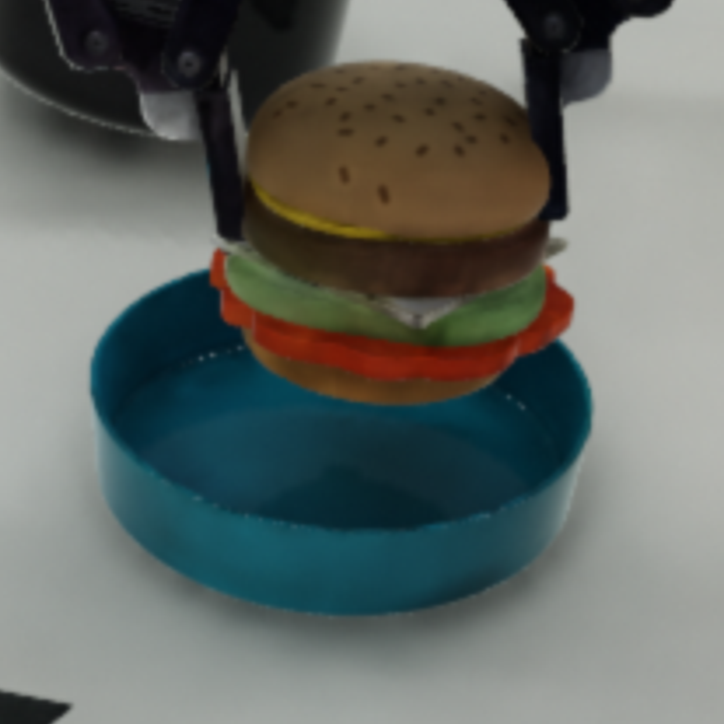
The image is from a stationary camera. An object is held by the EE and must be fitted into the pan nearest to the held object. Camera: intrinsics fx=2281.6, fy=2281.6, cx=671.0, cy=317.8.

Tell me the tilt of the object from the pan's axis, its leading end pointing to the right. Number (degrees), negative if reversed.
0

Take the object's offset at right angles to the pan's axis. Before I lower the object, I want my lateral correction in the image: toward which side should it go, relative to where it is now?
The left.

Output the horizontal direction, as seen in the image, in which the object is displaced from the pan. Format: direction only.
right

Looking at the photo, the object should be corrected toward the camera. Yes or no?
Yes

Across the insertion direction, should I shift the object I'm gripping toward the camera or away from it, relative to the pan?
I should shift it toward the camera.

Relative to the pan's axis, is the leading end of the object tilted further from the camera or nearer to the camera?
nearer

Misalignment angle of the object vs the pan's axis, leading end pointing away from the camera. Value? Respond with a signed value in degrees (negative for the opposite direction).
-5
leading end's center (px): (376, 347)
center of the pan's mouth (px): (346, 382)
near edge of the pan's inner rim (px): (330, 528)
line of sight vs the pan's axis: 57°
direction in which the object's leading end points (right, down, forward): [-0.15, 0.89, 0.43]
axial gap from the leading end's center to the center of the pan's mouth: 8.8 mm
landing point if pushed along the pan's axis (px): (373, 379)
